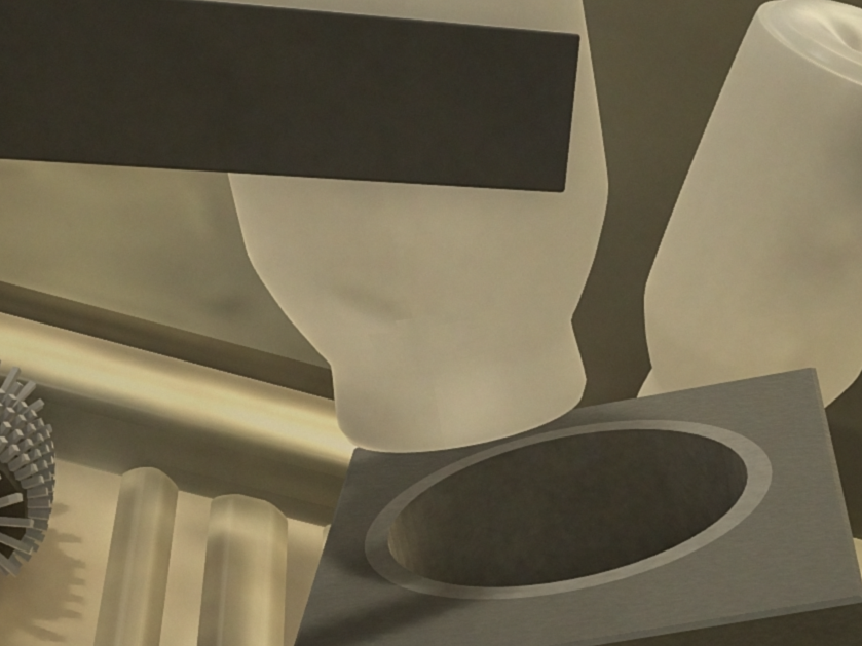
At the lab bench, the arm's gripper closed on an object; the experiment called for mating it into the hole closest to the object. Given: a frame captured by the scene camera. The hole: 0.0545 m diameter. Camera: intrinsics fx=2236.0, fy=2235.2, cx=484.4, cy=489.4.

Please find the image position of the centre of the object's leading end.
(464, 413)
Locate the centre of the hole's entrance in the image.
(566, 503)
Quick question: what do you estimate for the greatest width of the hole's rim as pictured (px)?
366 px
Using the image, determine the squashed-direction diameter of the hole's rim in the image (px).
140 px
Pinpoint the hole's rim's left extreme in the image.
(387, 542)
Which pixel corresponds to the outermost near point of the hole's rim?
(585, 576)
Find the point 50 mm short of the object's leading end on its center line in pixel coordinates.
(400, 75)
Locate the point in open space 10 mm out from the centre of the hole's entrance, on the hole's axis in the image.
(553, 441)
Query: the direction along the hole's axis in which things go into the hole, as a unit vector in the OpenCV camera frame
[0.21, 0.90, 0.37]
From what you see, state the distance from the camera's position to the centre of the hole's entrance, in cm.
33.4 cm
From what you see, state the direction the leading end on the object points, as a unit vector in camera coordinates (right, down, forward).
[0.18, 0.94, 0.29]
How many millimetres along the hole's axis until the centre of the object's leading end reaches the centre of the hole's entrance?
17 mm
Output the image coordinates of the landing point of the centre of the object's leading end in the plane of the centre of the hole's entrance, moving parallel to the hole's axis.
(488, 516)
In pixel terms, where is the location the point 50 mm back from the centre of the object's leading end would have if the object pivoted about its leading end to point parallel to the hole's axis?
(388, 83)
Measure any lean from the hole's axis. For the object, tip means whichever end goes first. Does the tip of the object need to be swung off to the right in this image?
Yes.
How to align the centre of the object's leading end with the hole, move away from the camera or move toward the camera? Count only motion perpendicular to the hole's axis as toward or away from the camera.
Toward
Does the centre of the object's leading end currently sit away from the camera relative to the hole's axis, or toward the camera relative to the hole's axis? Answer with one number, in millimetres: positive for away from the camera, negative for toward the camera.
1
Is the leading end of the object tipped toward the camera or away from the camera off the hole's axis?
Toward
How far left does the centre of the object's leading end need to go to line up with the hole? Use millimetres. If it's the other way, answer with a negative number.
-12
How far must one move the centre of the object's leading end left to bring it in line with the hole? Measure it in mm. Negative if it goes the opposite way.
-12
